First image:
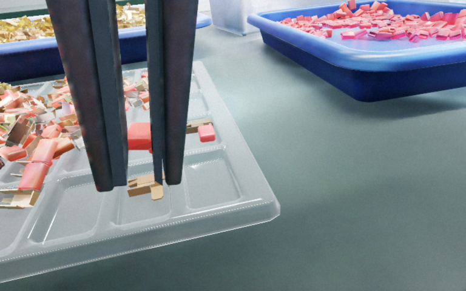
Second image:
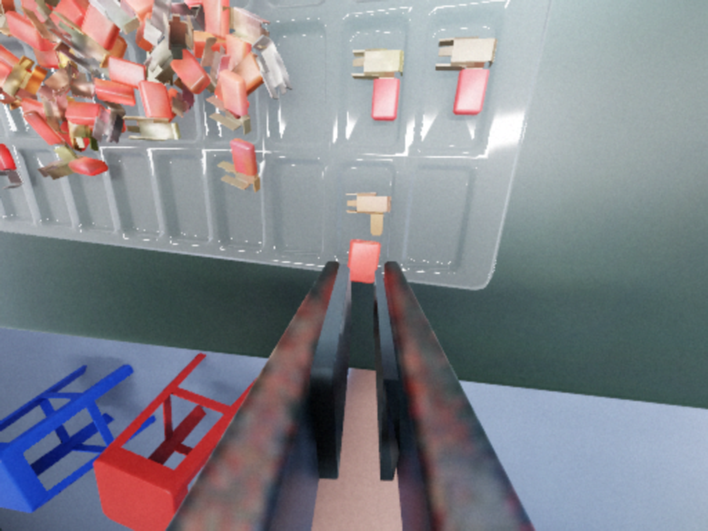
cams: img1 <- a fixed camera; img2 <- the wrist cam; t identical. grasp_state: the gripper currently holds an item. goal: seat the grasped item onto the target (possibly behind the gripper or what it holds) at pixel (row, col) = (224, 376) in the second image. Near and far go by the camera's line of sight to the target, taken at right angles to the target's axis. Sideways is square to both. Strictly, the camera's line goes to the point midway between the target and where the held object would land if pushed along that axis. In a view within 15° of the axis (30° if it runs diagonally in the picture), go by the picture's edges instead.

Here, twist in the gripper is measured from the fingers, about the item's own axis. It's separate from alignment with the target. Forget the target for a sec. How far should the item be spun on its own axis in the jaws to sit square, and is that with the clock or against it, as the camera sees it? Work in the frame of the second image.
7 degrees against the clock

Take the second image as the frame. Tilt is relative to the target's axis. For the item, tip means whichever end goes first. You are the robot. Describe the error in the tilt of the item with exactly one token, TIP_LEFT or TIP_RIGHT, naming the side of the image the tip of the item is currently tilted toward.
TIP_LEFT

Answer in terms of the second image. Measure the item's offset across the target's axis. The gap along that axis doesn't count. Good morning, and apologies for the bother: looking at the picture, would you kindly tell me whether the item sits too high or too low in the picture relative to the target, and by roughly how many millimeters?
Too low, by 6 mm

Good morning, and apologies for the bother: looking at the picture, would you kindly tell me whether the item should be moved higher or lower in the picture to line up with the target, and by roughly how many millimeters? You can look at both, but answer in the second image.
Higher, by 6 mm

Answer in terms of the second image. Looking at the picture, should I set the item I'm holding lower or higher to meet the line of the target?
higher
